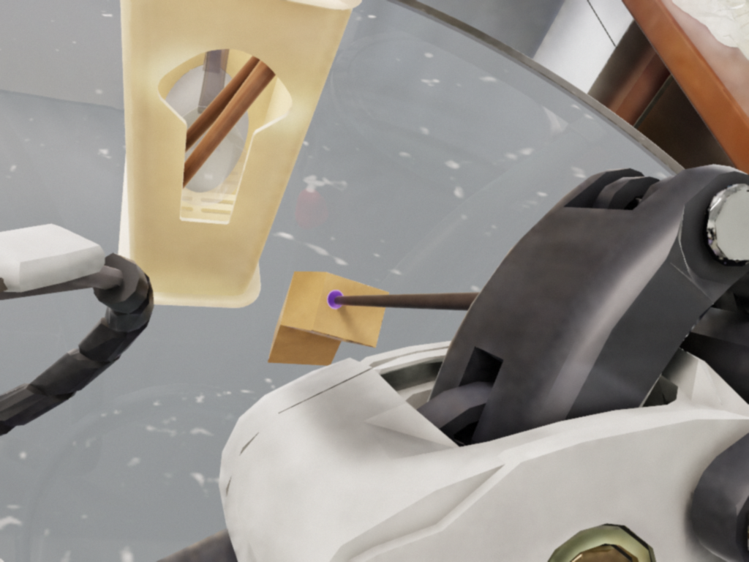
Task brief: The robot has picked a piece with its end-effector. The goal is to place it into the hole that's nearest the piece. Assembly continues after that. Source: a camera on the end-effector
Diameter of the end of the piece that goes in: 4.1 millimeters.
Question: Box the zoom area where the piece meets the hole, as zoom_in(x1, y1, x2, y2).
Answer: zoom_in(300, 240, 400, 340)
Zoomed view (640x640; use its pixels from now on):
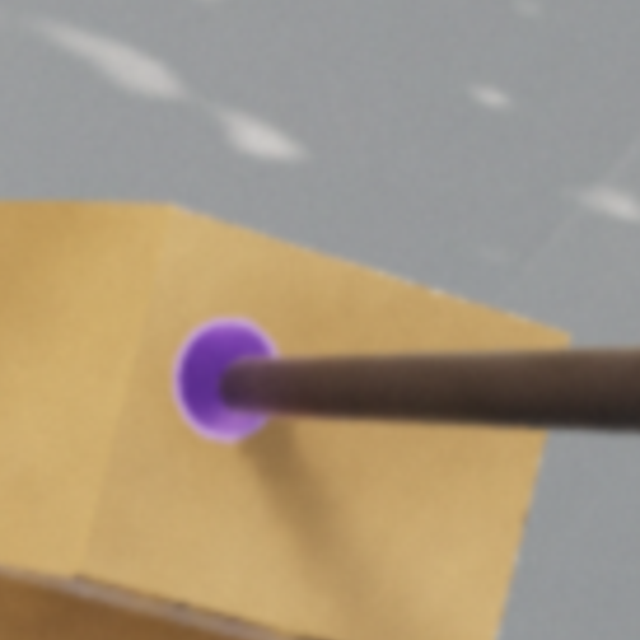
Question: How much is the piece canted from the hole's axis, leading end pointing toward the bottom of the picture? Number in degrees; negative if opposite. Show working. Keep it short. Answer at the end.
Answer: Leading end at (237, 387)
30 mm back along its center line: (526, 388)
If it were straight, that would be at (495, 411)
The difference has a component of 25.8 px toward the top of the picture
At about 18.09 px/mm, that's 25.8 / 18.09 = 1.4 mm
Its rear end leans asin(1.4 / 30) = 3° that way, so its leading end points toward the bottom of the picture
=> 3
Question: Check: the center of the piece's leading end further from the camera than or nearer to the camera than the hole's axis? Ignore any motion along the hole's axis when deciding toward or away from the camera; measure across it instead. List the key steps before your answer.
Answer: Leading end at (237, 387), hole at (228, 379)
Gap along the axis ≈ 0.1 mm
Pushed straight in, it lands at (236, 386)
Its miss has a component of 9.0 px further from the camera
Scale that way ≈ 14.46 px/mm
Offset = 9.0 / 14.46 = 0.6 mm
=> Further
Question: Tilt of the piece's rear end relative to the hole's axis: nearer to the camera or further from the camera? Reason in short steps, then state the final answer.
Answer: If it were straight, the piece would be seen about 28° from end-on
It's seen about 32° from end-on
Its rear end leans 32 - 28 = 4° further from the camera, so its leading end points nearer to the camera
=> Further
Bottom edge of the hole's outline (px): (222, 434)
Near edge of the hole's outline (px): (179, 374)
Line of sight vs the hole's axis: 28°
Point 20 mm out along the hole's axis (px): (394, 394)
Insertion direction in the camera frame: [-0.52, -0.02, 0.85]
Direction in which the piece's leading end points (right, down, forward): [-0.58, 0.02, 0.82]
